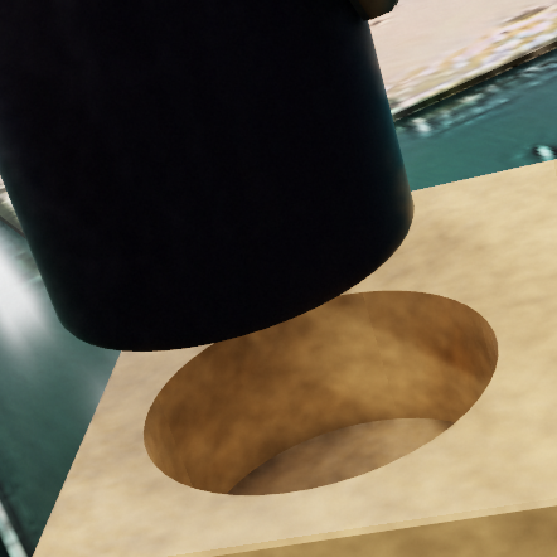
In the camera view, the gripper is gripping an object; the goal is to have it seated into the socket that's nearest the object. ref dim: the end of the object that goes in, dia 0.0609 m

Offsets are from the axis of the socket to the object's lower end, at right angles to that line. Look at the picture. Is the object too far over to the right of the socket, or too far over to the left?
left
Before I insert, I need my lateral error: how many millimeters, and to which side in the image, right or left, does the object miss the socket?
6.5 mm, left
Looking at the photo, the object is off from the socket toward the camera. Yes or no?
No
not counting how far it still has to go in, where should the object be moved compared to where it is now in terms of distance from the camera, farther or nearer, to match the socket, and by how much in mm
nearer, 0.8 mm
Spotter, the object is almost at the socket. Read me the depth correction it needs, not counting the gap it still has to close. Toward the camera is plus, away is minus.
+0.8 mm
